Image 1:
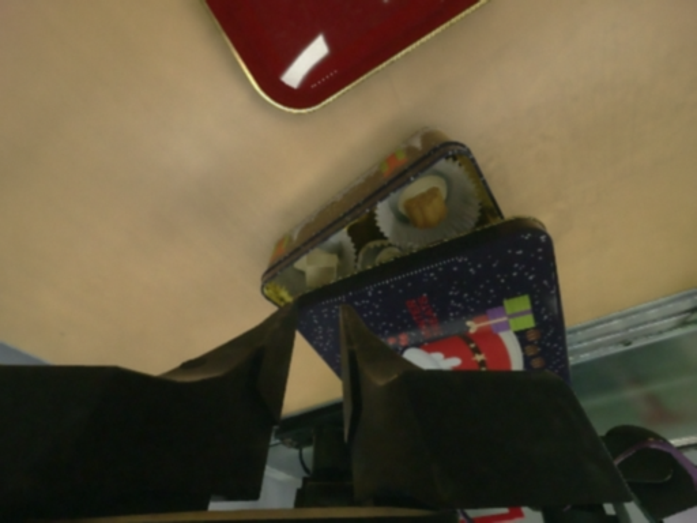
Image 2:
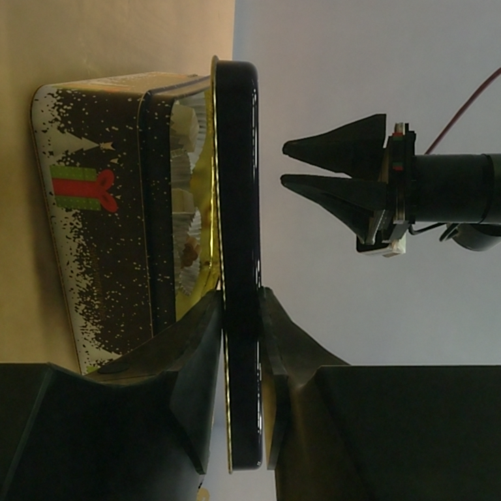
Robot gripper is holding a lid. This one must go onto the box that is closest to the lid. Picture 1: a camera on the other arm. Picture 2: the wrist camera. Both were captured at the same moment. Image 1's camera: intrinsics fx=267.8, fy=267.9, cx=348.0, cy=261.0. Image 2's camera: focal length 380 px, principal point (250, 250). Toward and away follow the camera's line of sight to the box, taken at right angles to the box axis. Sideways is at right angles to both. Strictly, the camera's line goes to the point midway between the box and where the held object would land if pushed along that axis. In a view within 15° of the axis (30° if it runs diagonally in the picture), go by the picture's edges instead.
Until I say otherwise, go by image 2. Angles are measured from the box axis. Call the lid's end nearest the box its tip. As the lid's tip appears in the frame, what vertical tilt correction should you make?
Tip tilted up
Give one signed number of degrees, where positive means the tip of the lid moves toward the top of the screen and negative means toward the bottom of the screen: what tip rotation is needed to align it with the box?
6
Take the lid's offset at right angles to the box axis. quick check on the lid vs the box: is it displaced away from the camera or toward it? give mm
toward the camera, 32.9 mm
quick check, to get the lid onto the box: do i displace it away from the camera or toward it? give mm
away from the camera, 32.9 mm
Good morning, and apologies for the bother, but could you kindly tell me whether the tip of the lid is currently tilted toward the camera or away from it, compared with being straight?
Toward
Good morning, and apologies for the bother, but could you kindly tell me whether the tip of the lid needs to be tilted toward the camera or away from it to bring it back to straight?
Away
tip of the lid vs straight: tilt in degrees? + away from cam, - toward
-4°
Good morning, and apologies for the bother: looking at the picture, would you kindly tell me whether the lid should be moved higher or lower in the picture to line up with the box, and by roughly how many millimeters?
Higher, by 12.7 mm
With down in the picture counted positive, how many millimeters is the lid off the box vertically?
12.7 mm
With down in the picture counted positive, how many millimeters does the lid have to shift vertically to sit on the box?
-12.7 mm
